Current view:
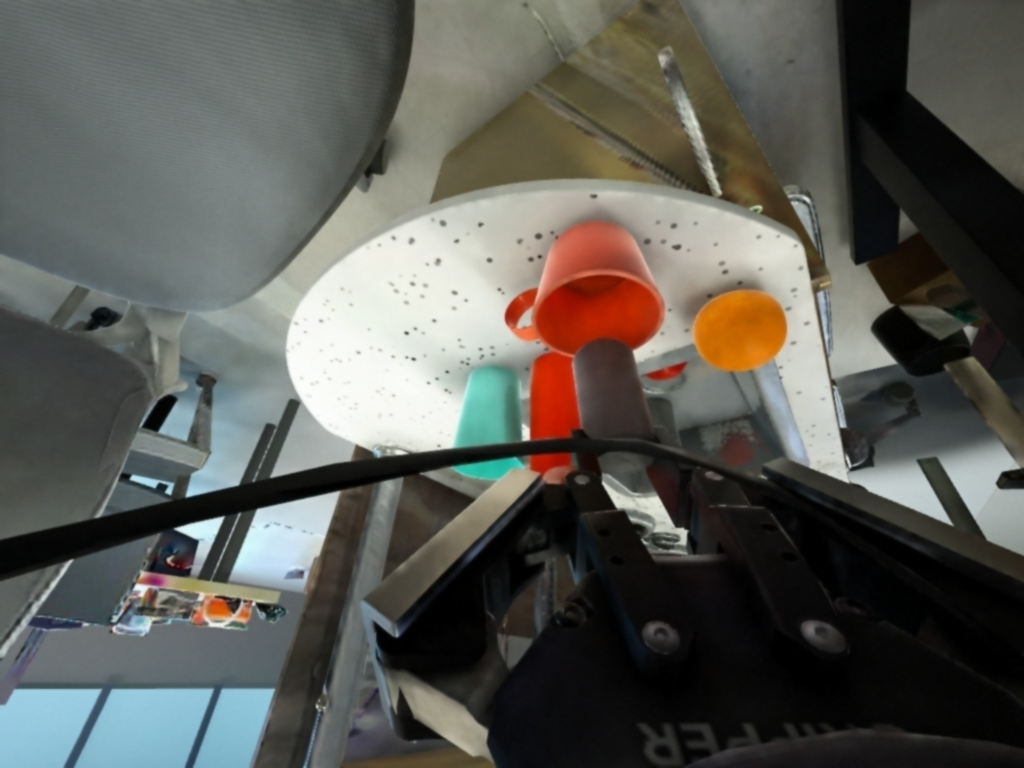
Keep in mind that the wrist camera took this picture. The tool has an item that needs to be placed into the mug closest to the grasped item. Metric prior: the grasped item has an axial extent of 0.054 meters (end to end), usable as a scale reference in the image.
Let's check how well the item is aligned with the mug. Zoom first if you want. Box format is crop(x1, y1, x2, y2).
crop(450, 220, 730, 500)
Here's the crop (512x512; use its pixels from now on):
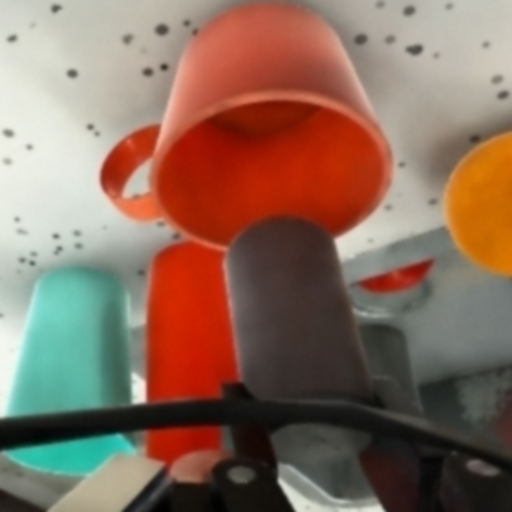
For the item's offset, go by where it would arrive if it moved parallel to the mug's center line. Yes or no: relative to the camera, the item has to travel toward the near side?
Yes
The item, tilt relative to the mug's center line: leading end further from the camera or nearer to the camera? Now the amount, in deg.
Further, 3 degrees
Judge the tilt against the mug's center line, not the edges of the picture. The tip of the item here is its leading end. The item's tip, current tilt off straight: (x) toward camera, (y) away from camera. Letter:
y
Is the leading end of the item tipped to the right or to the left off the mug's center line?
Left
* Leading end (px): (277, 246)
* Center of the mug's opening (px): (267, 184)
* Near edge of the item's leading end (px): (274, 212)
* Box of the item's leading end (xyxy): [227, 211, 327, 277]
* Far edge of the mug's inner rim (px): (272, 251)
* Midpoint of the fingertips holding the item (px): (304, 411)
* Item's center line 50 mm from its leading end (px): (312, 425)
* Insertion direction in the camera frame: [0.06, -0.83, 0.56]
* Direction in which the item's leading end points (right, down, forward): [-0.02, -0.79, 0.61]
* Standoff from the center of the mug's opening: 9.6 mm
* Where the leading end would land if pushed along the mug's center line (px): (274, 216)
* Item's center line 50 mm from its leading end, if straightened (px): (290, 431)
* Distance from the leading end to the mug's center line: 12.5 mm
